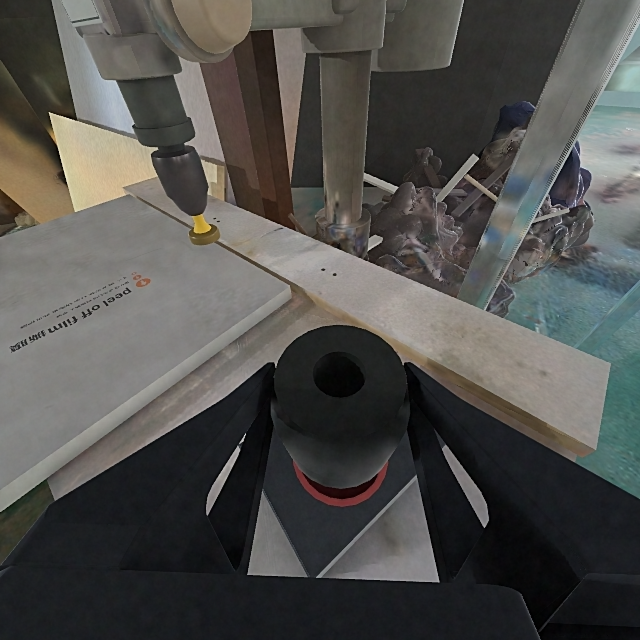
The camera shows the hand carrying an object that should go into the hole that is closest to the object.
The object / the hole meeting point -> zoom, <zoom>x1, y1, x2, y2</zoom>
<zoom>210, 360, 490, 640</zoom>
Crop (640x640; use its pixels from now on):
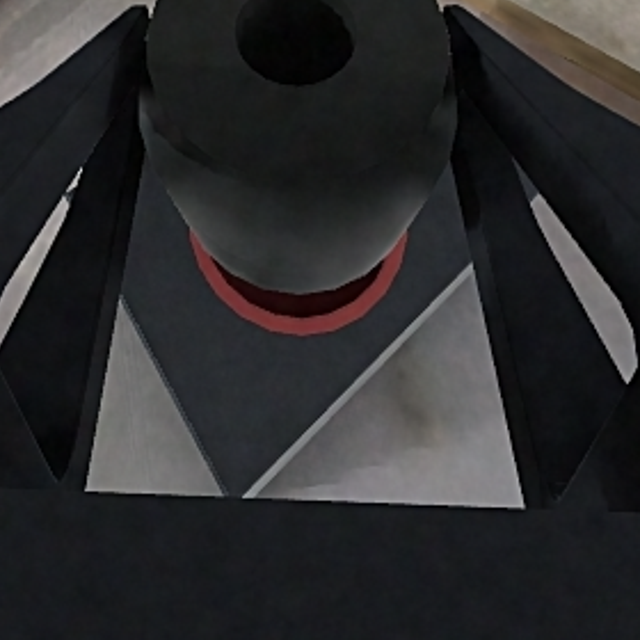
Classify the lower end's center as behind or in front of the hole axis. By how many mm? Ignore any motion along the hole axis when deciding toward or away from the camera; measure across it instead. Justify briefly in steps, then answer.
Lower end at (294, 156), hole at (296, 206)
Gap along the axis ≈ 55.0 mm
Pushed straight in, it lands at (293, 242)
Its miss has a component of 36.2 px toward the viewer
Scale that way ≈ 3.99 px/mm
Offset = 36.2 / 3.99 = 9.1 mm
So: 9.1 mm in front
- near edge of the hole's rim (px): (294, 318)
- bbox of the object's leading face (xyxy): [174, 50, 417, 295]
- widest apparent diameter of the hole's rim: 204 px
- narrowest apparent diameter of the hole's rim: 191 px
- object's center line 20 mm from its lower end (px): (294, 110)
